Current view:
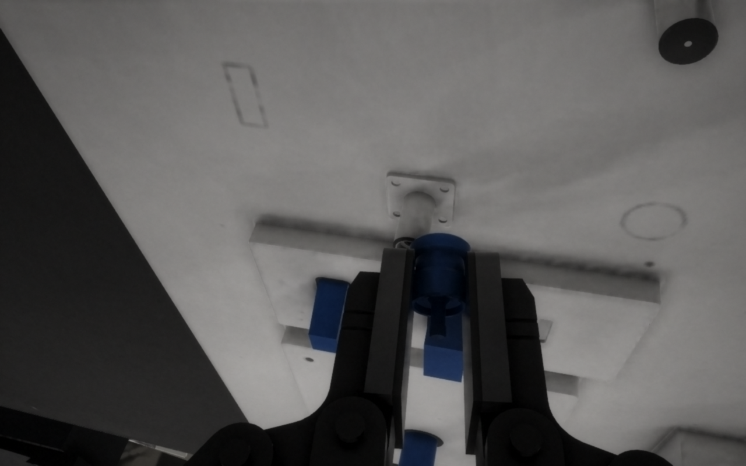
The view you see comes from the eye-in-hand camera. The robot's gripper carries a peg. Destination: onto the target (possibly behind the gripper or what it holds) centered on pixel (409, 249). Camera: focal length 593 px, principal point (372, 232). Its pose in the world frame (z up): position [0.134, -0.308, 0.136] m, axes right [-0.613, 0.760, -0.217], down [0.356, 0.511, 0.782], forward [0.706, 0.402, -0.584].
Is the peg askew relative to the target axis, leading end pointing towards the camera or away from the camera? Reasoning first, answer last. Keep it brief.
Leading end at (440, 247)
20 mm back along its center line: (437, 327)
If it were straight, that would be at (425, 322)
The difference has a component of 4.3 px away from the camera
At about 2.23 px/mm, that's 4.3 / 2.23 = 1.9 mm
Its tail end leans asin(1.9 / 20) = 5° that way, so its leading end points towards the camera
Answer: towards

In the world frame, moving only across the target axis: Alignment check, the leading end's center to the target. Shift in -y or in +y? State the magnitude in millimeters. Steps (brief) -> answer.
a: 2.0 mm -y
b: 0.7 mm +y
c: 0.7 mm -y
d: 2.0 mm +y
Move right ≈ -7.1 mm, along [-0.59, 0.81, 0.00]
Move away from the camera ≈ 6.3 mm, along [0.81, 0.59, 0.00]
y: -7.1 × 0.81 + 6.3 × 0.59 = -2.0 mm
Answer: a

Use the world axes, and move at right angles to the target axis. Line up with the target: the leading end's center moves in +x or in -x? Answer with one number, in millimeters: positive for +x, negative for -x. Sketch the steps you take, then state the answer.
Move right ≈ -7.1 mm, along [-0.59, 0.81, 0.00]
Move away from the camera ≈ 6.3 mm, along [0.81, 0.59, 0.00]
x: -7.1 × -0.59 + 6.3 × 0.81 = 9.3 mm
Answer: 9.3

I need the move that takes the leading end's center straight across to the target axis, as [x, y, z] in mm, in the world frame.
[9.3, -2.1, 0.0]

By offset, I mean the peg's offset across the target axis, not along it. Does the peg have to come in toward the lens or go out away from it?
out

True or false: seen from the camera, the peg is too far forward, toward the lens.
True

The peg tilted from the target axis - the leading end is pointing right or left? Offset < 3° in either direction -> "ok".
left

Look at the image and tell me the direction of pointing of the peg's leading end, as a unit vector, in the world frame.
[0.01, -0.17, -0.99]

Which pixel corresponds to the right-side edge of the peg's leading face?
(470, 250)

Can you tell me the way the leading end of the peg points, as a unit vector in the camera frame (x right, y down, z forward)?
[0.08, -0.86, 0.51]

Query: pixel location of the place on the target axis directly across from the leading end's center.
(407, 256)

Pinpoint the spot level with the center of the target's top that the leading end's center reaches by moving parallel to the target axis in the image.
(441, 240)

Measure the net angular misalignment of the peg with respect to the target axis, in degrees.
10°
